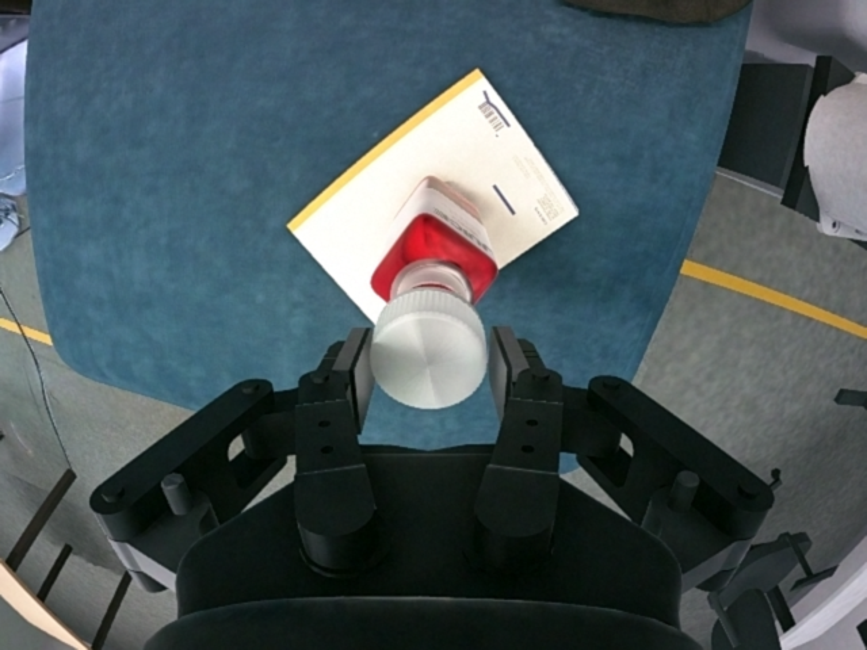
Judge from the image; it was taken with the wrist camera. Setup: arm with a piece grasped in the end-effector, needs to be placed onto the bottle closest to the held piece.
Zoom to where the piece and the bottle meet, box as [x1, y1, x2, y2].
[320, 130, 560, 370]
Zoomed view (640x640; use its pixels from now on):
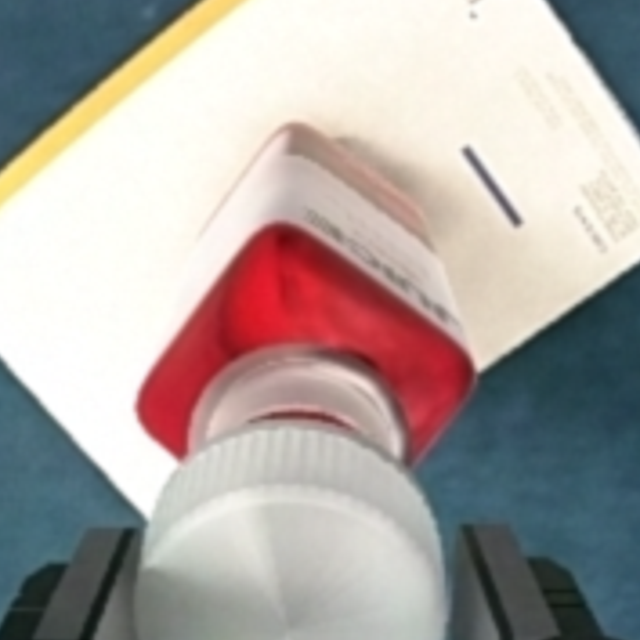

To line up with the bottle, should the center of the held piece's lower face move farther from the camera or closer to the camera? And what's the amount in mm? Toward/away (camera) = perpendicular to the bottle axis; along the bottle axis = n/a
Farther, 8.6 mm

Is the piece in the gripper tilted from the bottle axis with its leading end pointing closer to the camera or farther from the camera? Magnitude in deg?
Closer, 2°

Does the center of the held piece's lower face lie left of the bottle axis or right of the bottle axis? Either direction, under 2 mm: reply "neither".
neither
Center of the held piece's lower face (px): [293, 550]
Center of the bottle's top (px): [297, 499]
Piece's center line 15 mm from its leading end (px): [291, 611]
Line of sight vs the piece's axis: 32°
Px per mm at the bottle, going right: 6.0
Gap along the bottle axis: 32.1 mm
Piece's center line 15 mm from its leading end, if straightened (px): [291, 608]
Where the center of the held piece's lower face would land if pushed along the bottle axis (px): [296, 453]
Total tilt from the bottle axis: 2°
